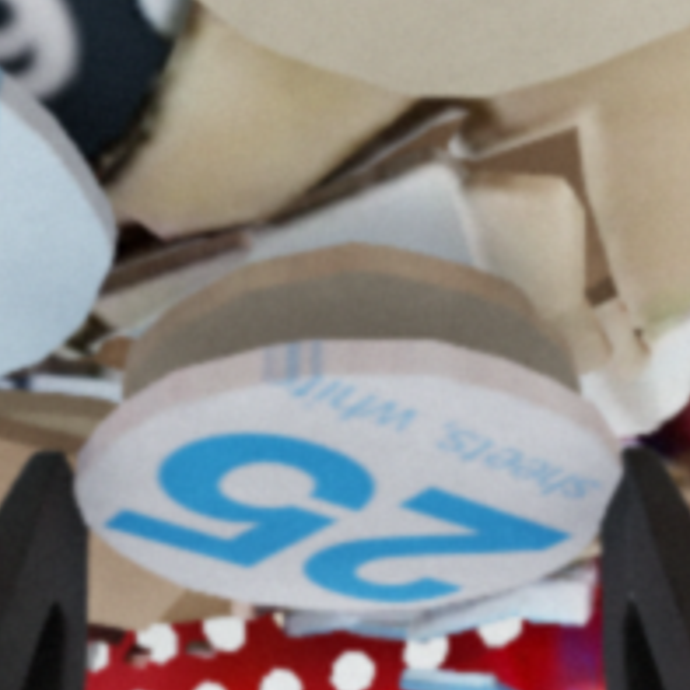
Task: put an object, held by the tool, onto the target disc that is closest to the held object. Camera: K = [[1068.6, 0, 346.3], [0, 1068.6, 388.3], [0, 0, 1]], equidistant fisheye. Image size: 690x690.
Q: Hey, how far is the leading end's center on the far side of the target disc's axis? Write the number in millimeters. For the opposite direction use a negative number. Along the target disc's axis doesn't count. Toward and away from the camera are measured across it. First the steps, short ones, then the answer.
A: Leading end at (348,488), target disc at (350,422)
Gap along the axis ≈ 12.6 mm
Pushed straight on, it lands at (348,391)
Its miss has a component of 30.7 px toward the camera
Scale that way ≈ 4.54 px/mm
Offset = 30.7 / 4.54 = 6.8 mm
Answer: -6.8

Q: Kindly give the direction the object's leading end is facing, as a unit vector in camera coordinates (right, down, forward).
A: [-0.01, -0.84, 0.54]

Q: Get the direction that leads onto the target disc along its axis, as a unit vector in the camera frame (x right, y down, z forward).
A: [0.00, -0.83, 0.55]
